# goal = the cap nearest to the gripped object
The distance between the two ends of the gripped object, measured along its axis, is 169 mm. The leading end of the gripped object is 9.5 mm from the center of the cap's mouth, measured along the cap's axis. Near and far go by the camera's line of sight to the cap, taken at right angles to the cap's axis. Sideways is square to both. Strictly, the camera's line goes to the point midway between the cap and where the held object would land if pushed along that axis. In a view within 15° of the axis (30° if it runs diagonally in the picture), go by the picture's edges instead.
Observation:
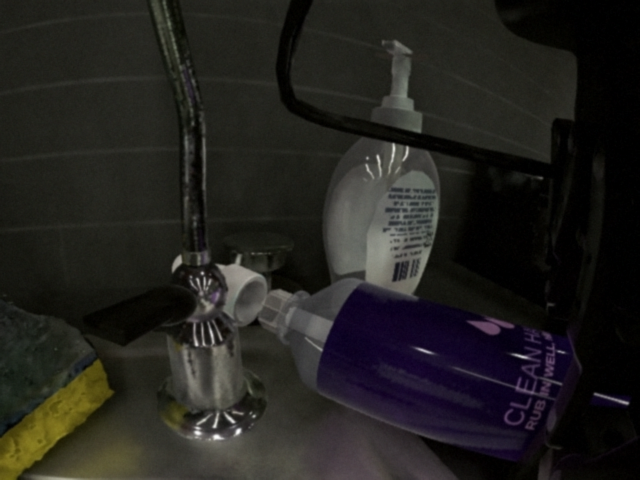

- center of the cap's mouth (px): (250, 301)
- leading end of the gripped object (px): (271, 308)
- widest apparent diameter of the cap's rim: 44 px
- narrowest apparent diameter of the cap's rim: 24 px
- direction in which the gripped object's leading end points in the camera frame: [-0.86, -0.23, 0.46]
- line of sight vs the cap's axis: 56.6°
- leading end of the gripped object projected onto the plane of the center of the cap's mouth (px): (254, 300)
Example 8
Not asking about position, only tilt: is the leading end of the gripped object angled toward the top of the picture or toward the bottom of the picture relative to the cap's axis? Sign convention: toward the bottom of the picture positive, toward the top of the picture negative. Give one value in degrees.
+0.9
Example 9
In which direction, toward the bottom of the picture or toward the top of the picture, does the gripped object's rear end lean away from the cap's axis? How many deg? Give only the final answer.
0.9° up
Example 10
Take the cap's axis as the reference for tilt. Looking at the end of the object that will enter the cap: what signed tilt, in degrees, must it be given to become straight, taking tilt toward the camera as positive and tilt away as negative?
2.0°
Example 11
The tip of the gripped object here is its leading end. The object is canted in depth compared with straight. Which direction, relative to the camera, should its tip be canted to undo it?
Toward the camera
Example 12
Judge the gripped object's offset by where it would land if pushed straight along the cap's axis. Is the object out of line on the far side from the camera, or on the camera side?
On the far side from the camera, 2.8 mm.
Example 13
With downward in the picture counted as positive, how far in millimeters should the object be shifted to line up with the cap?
+1.1 mm
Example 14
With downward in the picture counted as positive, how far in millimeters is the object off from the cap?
-1.1 mm
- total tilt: 2.2°
